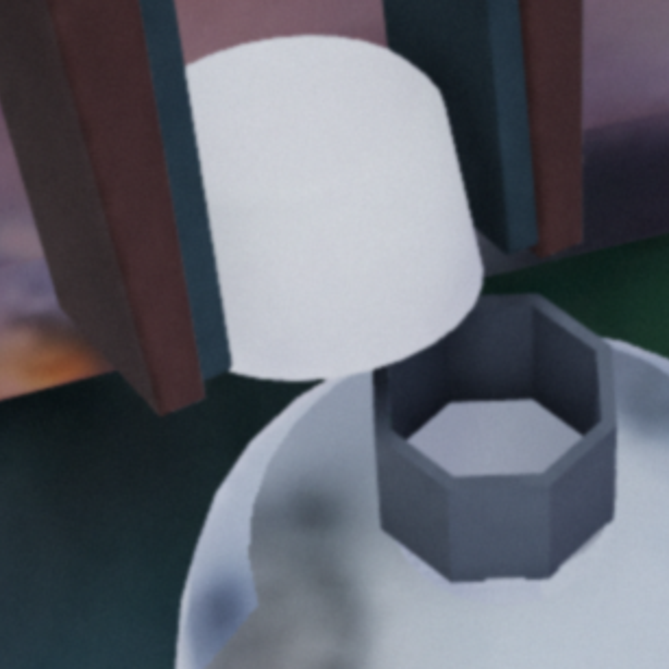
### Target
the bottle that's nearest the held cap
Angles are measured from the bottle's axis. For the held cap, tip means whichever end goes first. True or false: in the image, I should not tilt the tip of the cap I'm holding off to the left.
False
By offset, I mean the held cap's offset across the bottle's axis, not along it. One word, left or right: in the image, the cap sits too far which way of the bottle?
left
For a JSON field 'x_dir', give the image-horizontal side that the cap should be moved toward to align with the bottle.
right
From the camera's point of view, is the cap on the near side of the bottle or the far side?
The far side.
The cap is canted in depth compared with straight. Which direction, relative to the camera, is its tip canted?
Toward the camera
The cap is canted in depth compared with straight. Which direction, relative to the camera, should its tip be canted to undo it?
Away from the camera
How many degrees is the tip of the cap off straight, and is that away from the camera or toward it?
18°, toward the camera
